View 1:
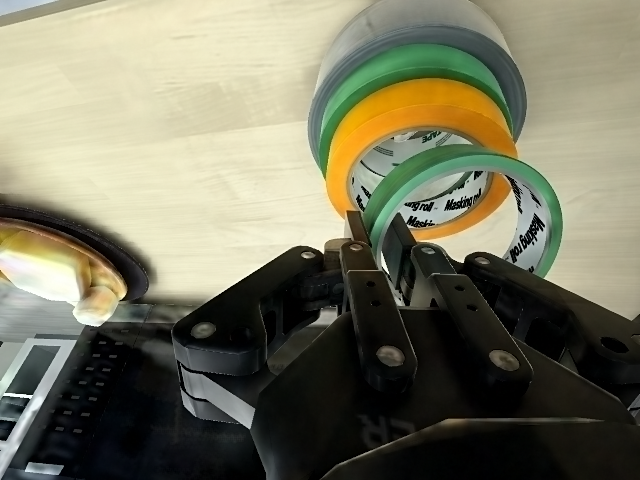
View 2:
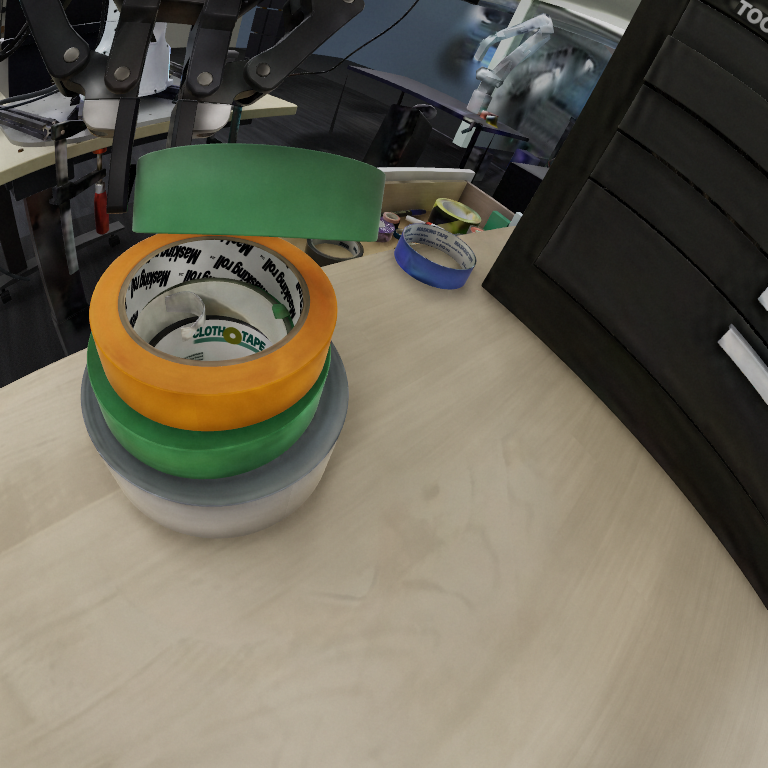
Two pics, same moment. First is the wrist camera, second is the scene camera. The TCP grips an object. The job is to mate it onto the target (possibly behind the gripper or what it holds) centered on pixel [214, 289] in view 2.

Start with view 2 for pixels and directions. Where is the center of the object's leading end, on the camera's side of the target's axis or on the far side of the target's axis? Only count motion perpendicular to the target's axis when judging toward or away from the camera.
far side
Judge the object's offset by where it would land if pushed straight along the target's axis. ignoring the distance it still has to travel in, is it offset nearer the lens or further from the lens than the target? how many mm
further from the lens, 1 mm
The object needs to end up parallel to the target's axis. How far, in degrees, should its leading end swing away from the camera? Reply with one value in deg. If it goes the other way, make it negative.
29
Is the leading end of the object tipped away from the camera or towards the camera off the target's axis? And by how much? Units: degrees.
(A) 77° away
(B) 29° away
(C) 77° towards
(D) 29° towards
D
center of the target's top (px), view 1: [416, 187]
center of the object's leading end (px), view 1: [444, 230]
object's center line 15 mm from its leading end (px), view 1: [455, 242]
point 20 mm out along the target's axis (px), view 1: [418, 213]
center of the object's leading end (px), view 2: [255, 230]
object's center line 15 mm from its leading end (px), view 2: [259, 191]
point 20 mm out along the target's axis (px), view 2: [215, 248]
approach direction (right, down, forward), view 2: [-0.31, 0.60, 0.74]
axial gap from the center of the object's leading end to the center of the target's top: 2.8 cm
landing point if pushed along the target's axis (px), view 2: [248, 288]
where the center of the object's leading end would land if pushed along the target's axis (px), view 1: [439, 193]
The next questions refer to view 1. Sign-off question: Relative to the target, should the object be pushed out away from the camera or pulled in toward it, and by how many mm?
In toward the camera, 7 mm
